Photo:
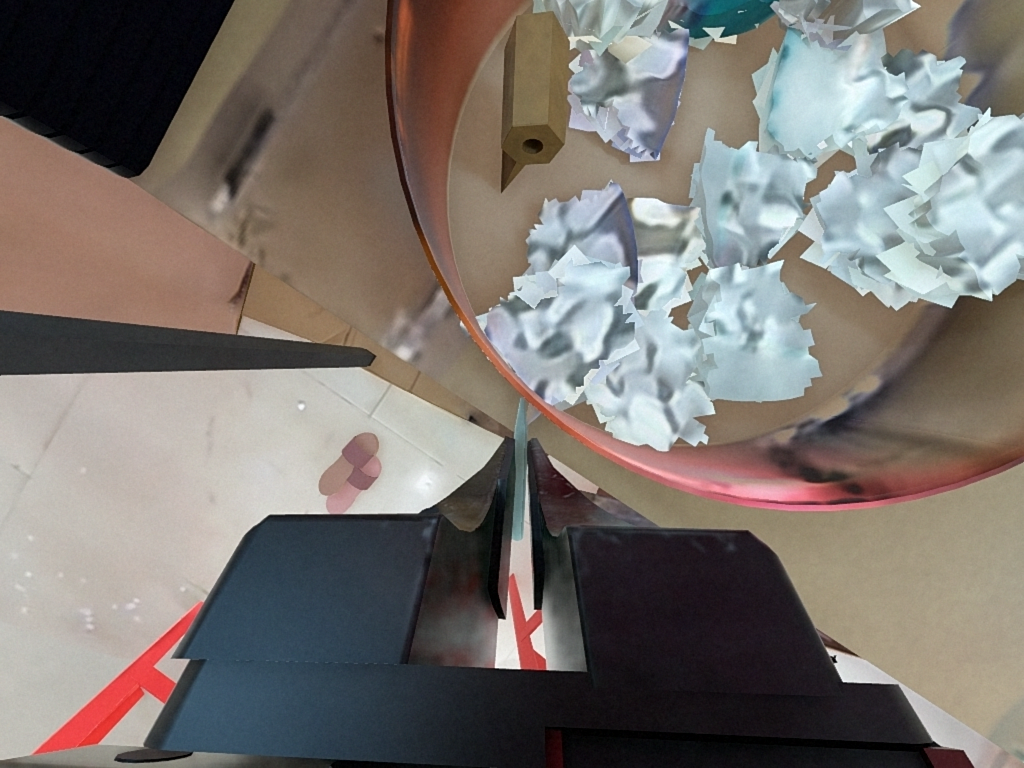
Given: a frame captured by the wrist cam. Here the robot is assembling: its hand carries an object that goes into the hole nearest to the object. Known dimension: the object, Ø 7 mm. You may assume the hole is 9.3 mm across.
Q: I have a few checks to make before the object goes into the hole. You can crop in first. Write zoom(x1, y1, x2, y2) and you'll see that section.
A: zoom(250, 0, 810, 560)
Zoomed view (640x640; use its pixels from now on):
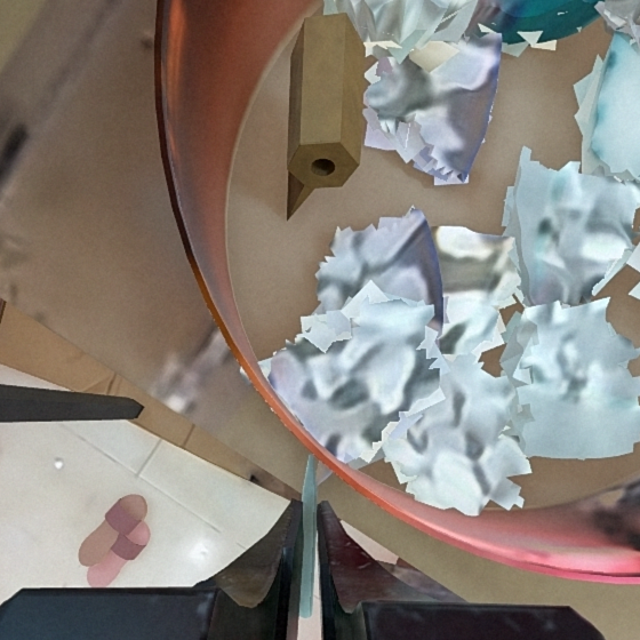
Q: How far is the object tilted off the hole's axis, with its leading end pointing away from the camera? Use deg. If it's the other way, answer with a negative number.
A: -15
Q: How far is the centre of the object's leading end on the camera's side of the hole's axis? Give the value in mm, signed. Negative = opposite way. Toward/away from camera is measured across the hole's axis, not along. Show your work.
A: Leading end at [311, 454], hole at [322, 167]
Gap along the axis ≈ 109.1 mm
Pushed straight in, it lands at [323, 162]
Its miss has a component of 4.9 px towards the camera
Scale that way ≈ 1.9 px/mm
Offset = 4.9 / 1.9 = 2.6 mm
Final answer: 2.6
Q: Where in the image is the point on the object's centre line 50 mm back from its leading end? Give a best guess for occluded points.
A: [306, 561]
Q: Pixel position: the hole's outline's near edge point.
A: [323, 158]
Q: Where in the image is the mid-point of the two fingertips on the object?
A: [308, 498]
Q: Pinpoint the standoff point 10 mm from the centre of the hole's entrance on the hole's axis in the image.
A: [321, 195]
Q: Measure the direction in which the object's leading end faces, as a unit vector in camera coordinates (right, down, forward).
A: [0.03, -0.95, -0.32]
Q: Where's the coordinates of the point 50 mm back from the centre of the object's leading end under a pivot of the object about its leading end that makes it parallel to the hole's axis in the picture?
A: [306, 578]
